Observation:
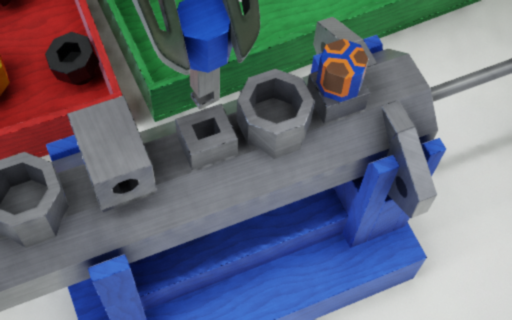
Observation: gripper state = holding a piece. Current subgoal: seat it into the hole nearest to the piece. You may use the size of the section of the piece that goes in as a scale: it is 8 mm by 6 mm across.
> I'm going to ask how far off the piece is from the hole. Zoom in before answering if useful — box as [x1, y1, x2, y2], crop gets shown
[120, 10, 280, 170]
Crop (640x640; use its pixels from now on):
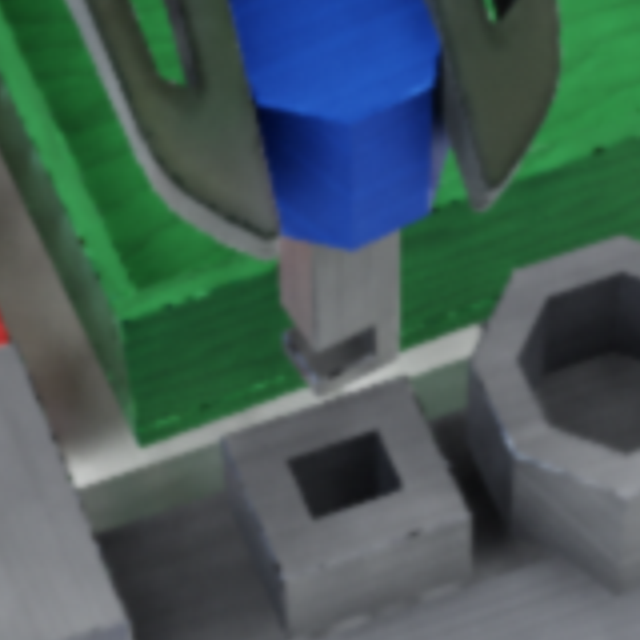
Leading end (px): (341, 354)
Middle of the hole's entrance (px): (345, 474)
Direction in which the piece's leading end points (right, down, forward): [-0.05, 0.48, 0.87]
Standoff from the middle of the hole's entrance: 0.0208 m
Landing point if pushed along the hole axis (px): (346, 481)
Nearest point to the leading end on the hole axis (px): (339, 347)
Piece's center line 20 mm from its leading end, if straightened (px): (335, 214)

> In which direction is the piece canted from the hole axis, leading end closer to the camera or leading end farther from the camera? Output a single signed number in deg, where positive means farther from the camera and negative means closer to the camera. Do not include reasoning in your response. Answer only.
-1

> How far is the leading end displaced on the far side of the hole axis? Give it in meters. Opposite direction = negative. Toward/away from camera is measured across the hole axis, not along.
-0.0007

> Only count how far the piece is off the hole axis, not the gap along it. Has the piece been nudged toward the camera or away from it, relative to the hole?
Toward it

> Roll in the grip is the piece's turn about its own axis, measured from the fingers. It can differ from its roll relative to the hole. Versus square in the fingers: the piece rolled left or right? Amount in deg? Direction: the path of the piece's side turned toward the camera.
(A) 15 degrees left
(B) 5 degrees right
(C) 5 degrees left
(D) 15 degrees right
D

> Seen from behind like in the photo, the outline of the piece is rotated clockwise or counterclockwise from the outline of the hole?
counterclockwise
